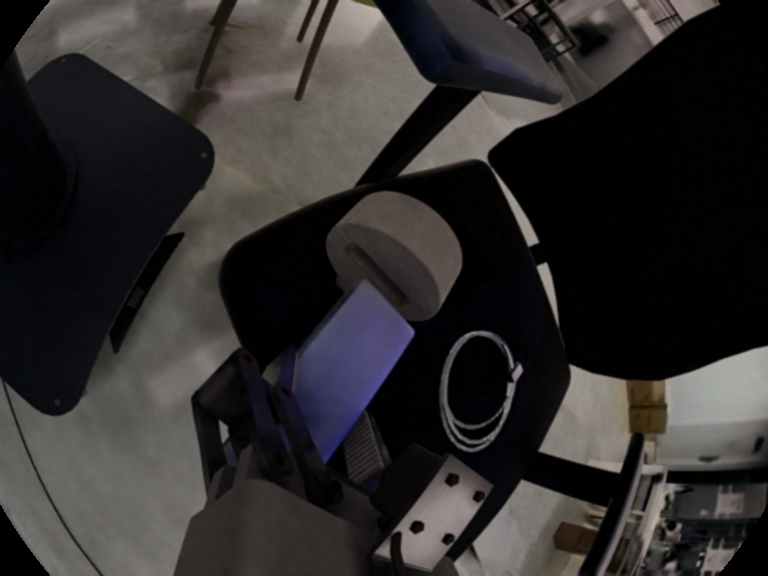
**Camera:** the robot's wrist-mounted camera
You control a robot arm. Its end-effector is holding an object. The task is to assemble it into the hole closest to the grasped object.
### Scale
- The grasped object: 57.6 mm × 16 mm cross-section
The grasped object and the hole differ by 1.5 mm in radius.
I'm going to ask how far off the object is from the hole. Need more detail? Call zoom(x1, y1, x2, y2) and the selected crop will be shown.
zoom(160, 160, 520, 520)
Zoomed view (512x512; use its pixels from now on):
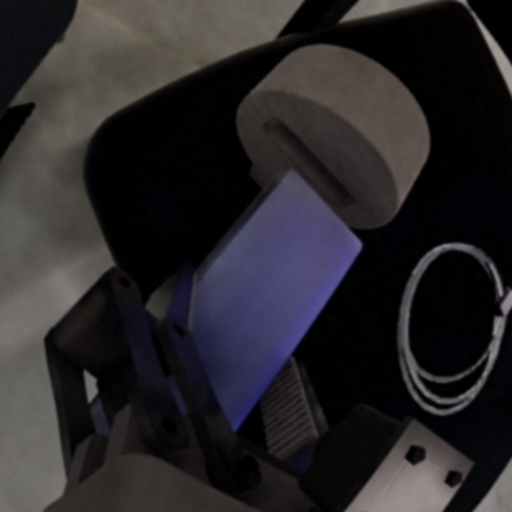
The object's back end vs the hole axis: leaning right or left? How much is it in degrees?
2° left
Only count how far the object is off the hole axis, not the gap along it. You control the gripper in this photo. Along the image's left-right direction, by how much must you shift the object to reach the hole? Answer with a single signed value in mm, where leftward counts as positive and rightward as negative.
+16.9 mm
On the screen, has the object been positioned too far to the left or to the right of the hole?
It has been positioned too far to the right.
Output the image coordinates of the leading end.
[323, 207]
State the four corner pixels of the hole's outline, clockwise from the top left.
[264, 130], [281, 120], [359, 203], [338, 207]
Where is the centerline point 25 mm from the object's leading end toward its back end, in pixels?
[295, 245]
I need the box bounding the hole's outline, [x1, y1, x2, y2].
[264, 120, 359, 207]
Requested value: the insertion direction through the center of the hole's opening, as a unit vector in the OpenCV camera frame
[0.51, -0.71, 0.49]
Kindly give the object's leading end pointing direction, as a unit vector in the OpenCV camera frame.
[0.54, -0.69, 0.48]
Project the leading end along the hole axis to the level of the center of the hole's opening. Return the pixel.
[340, 183]
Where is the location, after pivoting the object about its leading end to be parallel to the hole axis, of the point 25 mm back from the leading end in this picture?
[296, 246]
